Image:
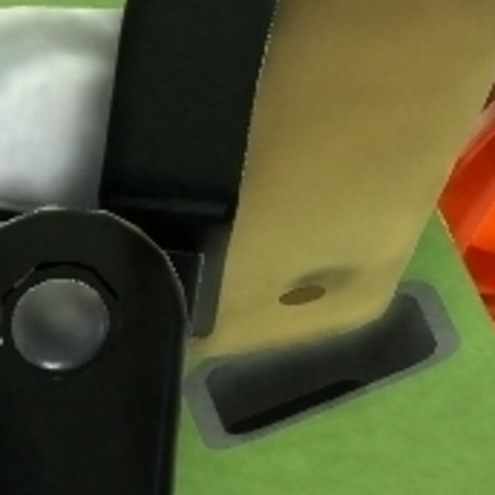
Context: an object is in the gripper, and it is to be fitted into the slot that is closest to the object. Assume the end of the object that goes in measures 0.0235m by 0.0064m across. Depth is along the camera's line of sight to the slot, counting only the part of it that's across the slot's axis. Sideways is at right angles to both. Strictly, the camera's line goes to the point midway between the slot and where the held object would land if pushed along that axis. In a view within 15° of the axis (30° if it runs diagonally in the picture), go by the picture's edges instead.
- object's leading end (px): (265, 319)
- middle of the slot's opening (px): (321, 361)
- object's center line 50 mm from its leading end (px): (335, 118)
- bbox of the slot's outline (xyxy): [198, 284, 442, 442]
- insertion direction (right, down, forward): [-0.10, 0.49, 0.87]
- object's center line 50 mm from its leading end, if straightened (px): (336, 133)
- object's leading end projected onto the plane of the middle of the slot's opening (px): (252, 354)
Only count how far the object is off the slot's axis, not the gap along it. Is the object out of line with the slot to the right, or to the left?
left
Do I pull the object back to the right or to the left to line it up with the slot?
right
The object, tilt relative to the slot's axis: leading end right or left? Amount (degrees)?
right, 1°
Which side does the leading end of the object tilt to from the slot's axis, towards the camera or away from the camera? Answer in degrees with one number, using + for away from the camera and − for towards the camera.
-1
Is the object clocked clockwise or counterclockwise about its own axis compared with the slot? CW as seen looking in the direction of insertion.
clockwise
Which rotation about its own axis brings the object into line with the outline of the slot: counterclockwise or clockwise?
counterclockwise
